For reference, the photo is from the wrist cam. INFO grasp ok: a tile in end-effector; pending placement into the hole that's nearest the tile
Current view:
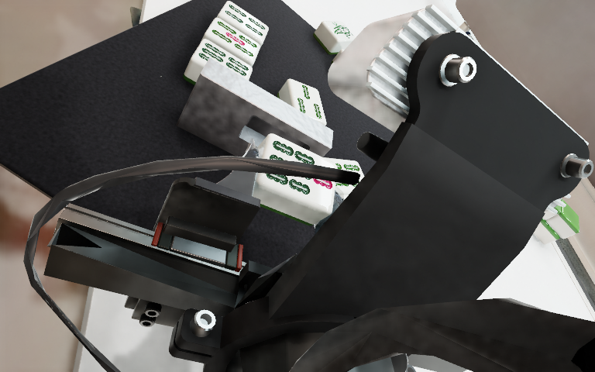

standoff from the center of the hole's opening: 37.0 mm
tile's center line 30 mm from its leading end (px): [287, 202]
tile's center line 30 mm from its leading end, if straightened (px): [288, 196]
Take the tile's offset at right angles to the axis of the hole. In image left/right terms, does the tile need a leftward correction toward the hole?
Yes
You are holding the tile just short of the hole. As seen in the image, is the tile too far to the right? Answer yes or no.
Yes
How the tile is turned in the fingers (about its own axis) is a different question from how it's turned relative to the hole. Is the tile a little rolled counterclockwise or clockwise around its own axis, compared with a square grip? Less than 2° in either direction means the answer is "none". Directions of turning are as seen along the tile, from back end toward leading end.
none
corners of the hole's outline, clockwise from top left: [252, 114], [311, 147], [293, 166], [237, 136]
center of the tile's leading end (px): [296, 156]
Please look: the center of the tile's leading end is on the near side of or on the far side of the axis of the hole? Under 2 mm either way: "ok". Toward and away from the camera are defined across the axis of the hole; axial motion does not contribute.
near side
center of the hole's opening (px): [274, 141]
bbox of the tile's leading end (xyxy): [254, 130, 338, 179]
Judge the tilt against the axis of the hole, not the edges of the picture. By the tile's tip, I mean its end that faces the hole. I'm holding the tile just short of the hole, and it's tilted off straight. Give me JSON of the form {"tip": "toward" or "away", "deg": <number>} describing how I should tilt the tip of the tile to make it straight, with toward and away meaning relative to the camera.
{"tip": "away", "deg": 10.6}
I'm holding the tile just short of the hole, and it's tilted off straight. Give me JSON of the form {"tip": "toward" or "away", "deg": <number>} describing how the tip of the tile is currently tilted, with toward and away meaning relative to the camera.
{"tip": "toward", "deg": 10.6}
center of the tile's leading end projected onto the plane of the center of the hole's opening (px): [303, 117]
